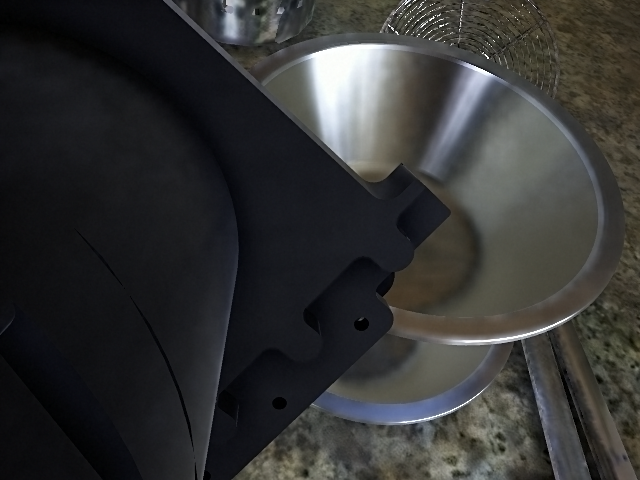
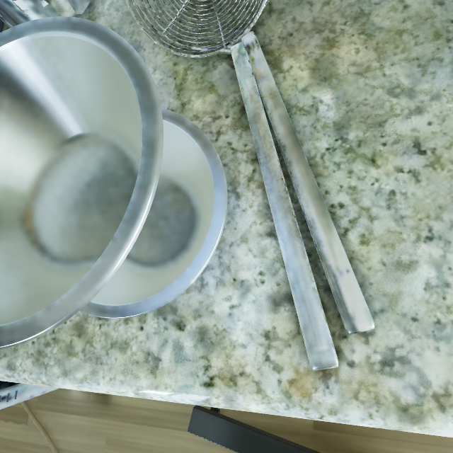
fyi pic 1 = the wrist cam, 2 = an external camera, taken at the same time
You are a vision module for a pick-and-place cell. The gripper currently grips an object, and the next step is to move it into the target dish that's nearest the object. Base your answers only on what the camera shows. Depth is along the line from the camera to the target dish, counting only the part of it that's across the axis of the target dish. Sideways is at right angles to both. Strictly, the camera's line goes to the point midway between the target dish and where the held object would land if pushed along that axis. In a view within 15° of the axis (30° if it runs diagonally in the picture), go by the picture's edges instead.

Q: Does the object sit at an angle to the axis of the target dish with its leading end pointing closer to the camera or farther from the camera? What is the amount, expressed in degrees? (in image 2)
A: 2° closer
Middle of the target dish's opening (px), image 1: [371, 269]
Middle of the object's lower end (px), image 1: [387, 239]
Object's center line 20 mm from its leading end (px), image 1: [400, 207]
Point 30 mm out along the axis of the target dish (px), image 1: [389, 230]
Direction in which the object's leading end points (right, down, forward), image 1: [-0.15, 0.60, 0.79]
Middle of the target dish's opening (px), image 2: [120, 204]
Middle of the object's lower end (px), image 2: [85, 200]
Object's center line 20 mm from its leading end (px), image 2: [57, 188]
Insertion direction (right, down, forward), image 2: [0.25, 0.21, 0.94]
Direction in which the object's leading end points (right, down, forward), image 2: [0.28, 0.21, 0.94]
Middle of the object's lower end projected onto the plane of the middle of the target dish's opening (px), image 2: [119, 214]
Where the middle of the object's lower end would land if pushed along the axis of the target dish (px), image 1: [368, 281]
